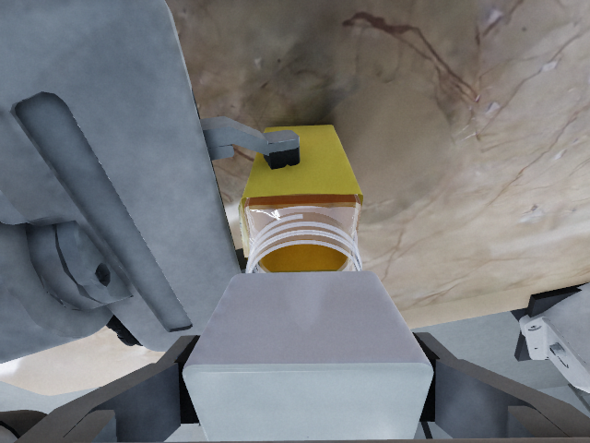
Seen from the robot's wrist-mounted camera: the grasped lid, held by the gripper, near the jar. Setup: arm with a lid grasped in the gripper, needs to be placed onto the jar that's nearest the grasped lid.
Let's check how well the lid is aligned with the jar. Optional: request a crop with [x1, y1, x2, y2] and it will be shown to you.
[170, 133, 480, 443]
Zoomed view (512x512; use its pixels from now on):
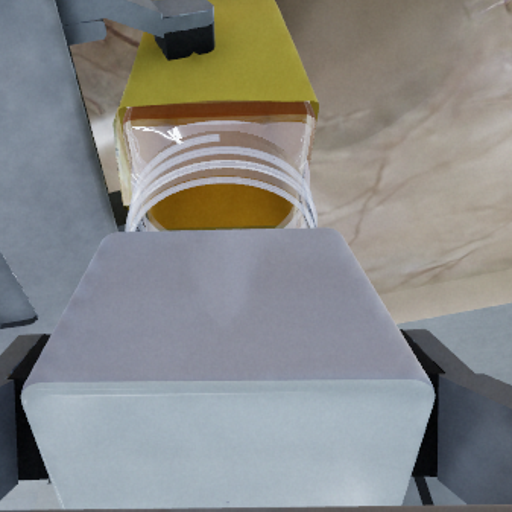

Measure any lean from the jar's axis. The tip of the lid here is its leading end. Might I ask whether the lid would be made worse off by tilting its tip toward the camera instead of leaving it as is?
No

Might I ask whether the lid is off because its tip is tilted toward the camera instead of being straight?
No

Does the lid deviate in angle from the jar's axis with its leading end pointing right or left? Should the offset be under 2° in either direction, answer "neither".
neither

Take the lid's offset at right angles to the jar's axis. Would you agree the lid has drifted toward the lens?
No

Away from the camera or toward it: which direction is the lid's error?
Away from the camera.
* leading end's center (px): (223, 318)
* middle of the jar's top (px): (222, 249)
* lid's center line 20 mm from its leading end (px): (225, 405)
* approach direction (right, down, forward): [0.00, -0.61, 0.79]
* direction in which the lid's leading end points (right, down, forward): [0.02, -0.42, 0.91]
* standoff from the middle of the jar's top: 15.1 mm
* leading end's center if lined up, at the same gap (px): (224, 303)
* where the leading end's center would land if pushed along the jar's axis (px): (221, 264)
